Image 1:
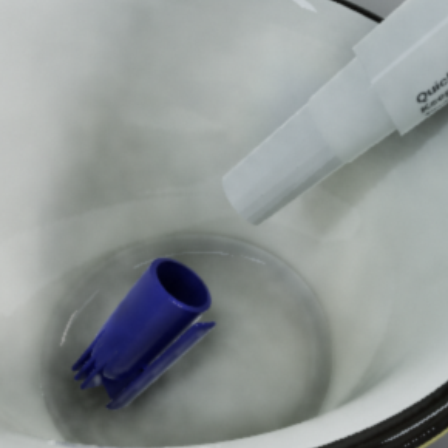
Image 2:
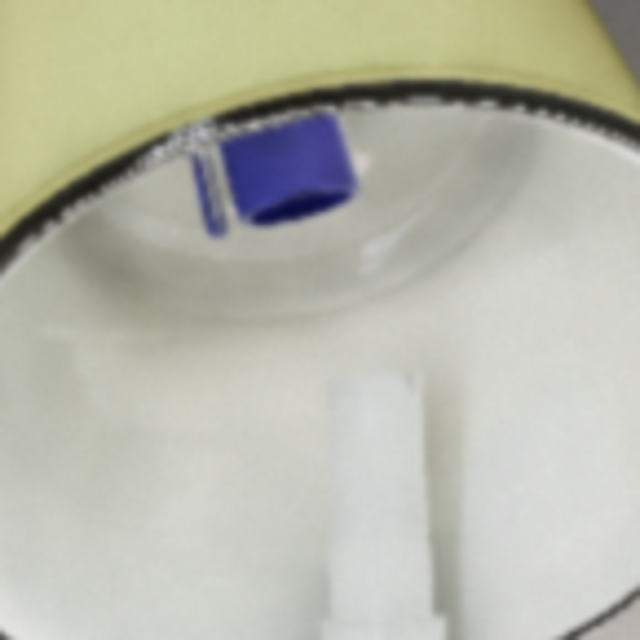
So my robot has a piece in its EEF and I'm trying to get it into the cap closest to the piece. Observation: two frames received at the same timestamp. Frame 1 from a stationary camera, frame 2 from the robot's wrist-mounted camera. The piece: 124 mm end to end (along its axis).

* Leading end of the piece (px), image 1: [243, 199]
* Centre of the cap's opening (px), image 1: [183, 283]
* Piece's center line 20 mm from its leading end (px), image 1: [326, 134]
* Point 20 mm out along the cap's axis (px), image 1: [240, 219]
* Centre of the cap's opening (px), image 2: [300, 208]
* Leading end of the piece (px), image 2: [372, 377]
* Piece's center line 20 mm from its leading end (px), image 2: [379, 538]
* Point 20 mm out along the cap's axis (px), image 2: [342, 363]
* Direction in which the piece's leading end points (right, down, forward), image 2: [-0.04, -1.00, 0.02]
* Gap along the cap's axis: 22.7 mm
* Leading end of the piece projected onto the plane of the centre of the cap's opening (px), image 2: [325, 202]
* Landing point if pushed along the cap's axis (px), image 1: [179, 273]
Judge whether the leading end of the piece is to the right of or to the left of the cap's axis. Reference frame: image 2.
Right
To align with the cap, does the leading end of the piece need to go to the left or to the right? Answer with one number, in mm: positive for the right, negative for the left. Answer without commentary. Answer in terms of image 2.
-3.2
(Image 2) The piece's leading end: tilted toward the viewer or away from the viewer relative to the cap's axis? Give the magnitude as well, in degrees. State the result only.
0.4° toward
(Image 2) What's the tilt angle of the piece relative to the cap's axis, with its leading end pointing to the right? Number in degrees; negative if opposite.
+12.4
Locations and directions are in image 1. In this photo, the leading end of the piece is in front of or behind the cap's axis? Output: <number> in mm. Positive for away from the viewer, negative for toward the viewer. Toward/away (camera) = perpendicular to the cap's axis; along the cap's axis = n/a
+2.4
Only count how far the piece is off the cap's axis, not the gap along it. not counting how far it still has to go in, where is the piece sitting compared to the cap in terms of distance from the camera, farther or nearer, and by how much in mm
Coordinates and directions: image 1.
farther, 2.4 mm
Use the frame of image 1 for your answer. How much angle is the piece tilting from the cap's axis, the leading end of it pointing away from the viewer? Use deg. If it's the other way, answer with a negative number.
+8.3
